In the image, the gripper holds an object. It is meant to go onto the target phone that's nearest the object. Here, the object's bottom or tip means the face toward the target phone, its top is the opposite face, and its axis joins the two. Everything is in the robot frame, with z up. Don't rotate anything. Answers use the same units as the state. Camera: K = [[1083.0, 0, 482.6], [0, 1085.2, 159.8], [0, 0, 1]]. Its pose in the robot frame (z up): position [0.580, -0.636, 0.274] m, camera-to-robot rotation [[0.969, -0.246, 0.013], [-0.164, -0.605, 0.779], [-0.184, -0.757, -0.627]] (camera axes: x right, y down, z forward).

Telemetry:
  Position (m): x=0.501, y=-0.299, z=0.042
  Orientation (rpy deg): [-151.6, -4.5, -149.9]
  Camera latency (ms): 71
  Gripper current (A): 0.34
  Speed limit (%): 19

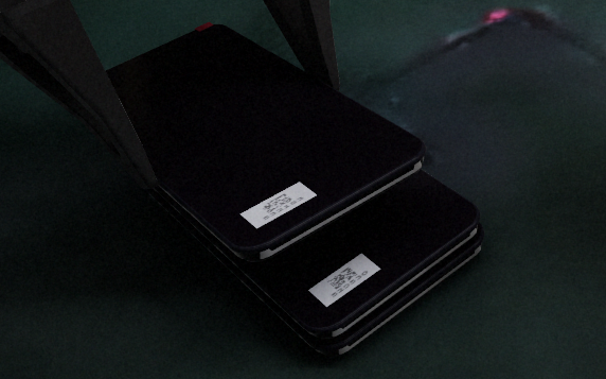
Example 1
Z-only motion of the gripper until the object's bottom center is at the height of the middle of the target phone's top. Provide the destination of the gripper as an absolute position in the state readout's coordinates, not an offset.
x=0.501, y=-0.299, z=0.021
